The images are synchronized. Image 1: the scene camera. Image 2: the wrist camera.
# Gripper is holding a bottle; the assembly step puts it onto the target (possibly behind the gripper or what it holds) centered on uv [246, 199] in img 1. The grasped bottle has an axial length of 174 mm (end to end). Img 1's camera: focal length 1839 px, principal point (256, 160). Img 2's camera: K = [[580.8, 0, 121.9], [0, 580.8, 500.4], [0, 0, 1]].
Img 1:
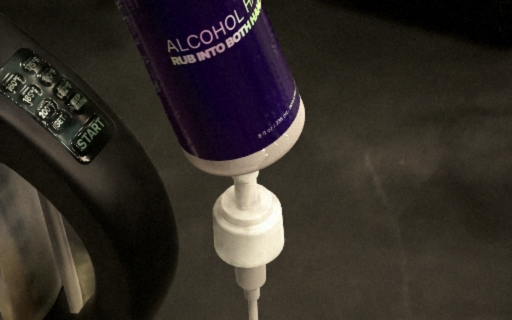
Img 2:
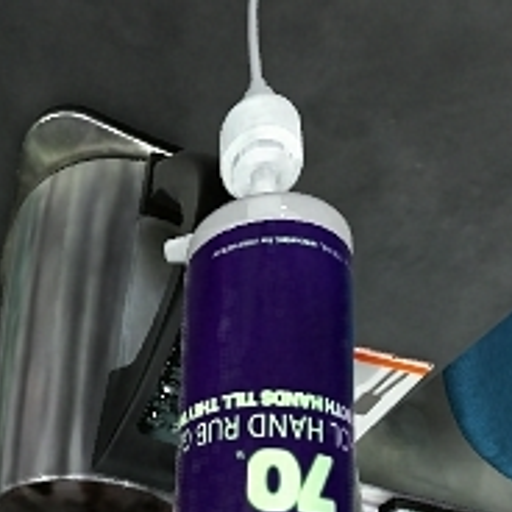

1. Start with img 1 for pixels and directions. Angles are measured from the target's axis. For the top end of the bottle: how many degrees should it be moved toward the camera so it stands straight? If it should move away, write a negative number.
+2°
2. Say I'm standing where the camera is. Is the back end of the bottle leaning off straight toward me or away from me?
Away
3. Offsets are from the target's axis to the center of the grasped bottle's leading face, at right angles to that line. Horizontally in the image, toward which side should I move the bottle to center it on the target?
The left.
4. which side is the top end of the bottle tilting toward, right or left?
left
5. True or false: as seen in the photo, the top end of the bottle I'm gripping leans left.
True
